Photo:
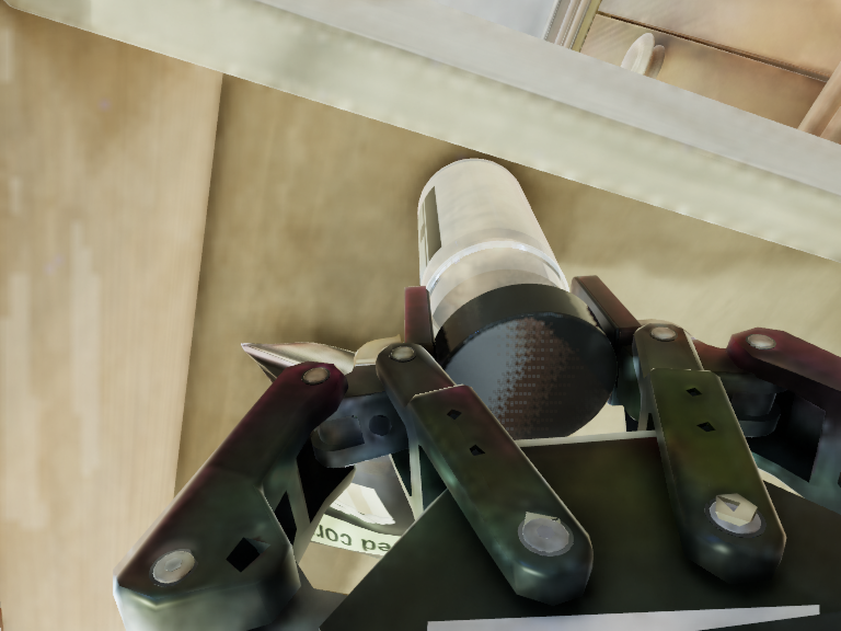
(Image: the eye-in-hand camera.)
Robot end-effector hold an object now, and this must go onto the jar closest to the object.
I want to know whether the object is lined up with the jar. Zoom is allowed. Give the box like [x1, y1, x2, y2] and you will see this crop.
[380, 190, 720, 530]
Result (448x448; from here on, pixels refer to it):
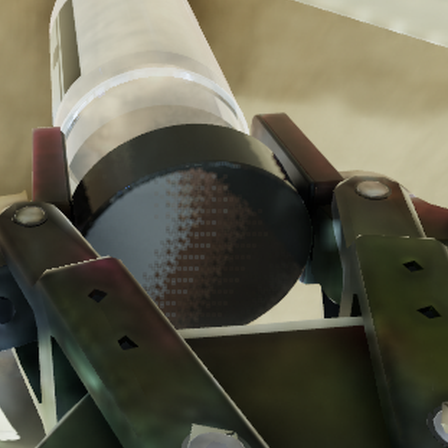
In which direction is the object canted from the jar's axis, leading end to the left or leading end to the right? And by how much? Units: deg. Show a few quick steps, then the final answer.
Leading end at (177, 219)
10 mm back along its center line: (189, 253)
If it were straight, that would be at (185, 251)
The difference has a component of 3.5 px to the right
At about 5.49 px/mm, that's 3.5 / 5.49 = 0.6 mm
Its tail end leans asin(0.6 / 10) = 3° that way, so its leading end points to the left
=> left, 3 degrees
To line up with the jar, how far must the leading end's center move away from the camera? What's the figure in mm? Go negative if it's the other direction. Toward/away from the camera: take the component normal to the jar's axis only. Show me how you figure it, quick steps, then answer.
Leading end at (177, 219), jar at (160, 190)
Gap along the axis ≈ 7.7 mm
Pushed straight on, it lands at (172, 197)
Its miss has a component of 8.6 px further from the camera
Scale that way ≈ 4.02 px/mm
Offset = 8.6 / 4.02 = 2.1 mm
=> -2.1
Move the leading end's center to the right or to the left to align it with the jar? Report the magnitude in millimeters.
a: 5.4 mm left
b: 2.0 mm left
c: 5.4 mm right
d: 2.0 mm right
b
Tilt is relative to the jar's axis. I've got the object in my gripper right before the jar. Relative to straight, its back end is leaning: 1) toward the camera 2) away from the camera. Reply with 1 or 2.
2
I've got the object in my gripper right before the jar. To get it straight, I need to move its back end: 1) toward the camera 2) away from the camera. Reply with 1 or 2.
1
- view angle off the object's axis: 42 degrees
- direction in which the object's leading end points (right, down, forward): [-0.09, -0.58, 0.81]
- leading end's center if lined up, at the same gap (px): (165, 213)
